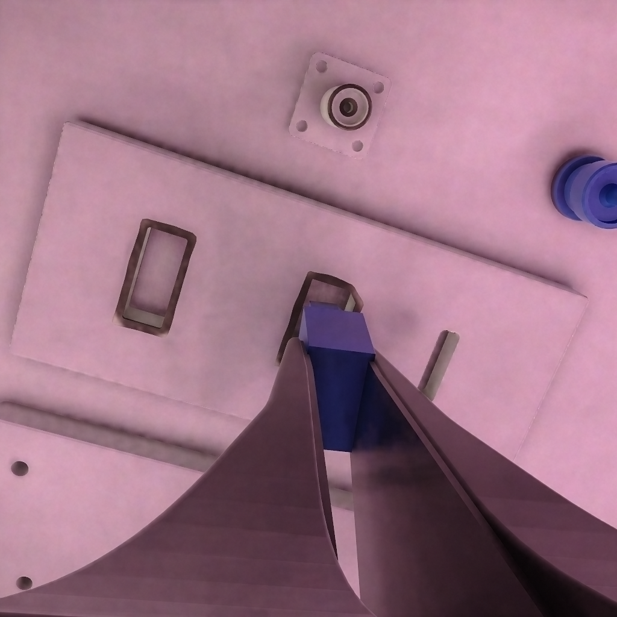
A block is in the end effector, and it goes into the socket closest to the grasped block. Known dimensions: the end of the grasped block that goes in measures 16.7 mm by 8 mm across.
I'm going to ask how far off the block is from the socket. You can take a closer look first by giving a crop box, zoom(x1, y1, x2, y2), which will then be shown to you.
zoom(210, 230, 390, 410)
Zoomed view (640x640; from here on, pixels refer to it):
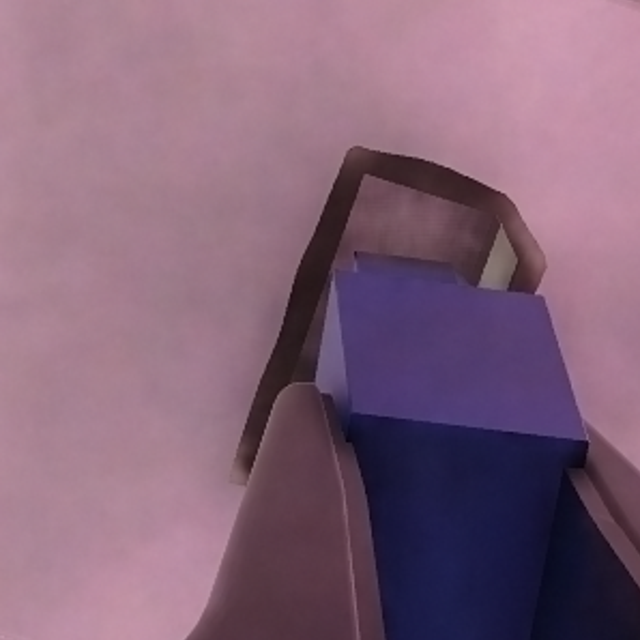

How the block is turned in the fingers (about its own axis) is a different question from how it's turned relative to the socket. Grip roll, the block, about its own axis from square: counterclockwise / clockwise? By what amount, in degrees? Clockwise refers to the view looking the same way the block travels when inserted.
clockwise, 1°

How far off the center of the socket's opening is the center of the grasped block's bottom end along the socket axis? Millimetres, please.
2 mm

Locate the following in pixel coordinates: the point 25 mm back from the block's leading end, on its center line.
(433, 598)

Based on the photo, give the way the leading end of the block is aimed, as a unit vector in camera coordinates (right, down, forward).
[-0.05, -0.40, 0.92]

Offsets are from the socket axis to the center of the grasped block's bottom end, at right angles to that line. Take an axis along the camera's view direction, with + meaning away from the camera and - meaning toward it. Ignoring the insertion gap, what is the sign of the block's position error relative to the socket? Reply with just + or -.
+

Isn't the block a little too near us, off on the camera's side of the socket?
No

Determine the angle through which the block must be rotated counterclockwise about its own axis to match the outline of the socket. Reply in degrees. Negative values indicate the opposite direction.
-11

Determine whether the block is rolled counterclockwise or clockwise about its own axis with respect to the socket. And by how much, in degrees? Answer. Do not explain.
counterclockwise, 11°

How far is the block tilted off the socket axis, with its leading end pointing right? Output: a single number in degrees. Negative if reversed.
3

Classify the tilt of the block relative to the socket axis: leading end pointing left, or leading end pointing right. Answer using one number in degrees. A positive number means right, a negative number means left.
3

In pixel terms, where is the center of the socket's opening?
(395, 347)

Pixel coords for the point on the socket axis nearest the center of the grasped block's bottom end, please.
(397, 355)

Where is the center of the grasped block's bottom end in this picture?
(397, 384)

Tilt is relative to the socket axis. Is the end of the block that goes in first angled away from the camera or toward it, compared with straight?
toward

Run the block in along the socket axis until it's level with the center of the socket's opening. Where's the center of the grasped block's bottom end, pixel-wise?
(395, 376)
